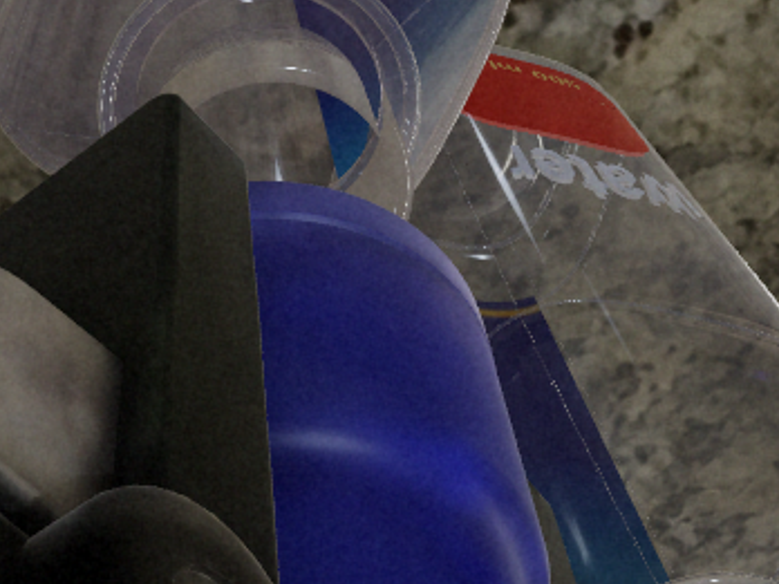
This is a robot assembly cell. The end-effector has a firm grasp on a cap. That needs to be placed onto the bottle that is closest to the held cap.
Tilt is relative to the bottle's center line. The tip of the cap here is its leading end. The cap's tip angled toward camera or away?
toward
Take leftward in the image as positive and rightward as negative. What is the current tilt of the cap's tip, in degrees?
-1.7°
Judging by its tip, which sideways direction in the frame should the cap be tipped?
Left
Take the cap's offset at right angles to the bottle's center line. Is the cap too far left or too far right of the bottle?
left
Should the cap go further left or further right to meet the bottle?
right
